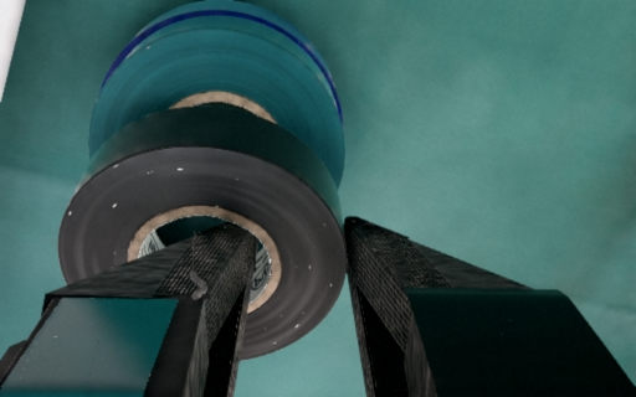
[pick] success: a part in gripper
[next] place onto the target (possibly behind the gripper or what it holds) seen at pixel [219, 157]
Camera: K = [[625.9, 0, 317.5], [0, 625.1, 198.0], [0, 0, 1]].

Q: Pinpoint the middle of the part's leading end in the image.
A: [212, 222]

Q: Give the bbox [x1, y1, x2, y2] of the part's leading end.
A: [79, 105, 340, 314]

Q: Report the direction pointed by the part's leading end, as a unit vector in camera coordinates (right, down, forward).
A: [-0.04, -0.57, 0.82]

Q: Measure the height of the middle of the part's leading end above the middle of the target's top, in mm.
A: 11.2

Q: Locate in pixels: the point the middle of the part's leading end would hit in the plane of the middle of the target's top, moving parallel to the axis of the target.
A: [216, 203]

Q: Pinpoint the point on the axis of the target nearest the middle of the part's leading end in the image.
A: [215, 173]

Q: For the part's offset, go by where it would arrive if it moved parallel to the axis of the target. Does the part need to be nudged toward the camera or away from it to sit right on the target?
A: Toward it

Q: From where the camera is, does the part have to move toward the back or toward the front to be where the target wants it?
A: front

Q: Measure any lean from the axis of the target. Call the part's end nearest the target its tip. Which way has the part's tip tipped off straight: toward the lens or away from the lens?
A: Toward the lens, by 9°.

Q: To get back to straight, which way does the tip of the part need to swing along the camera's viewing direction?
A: Away from the camera
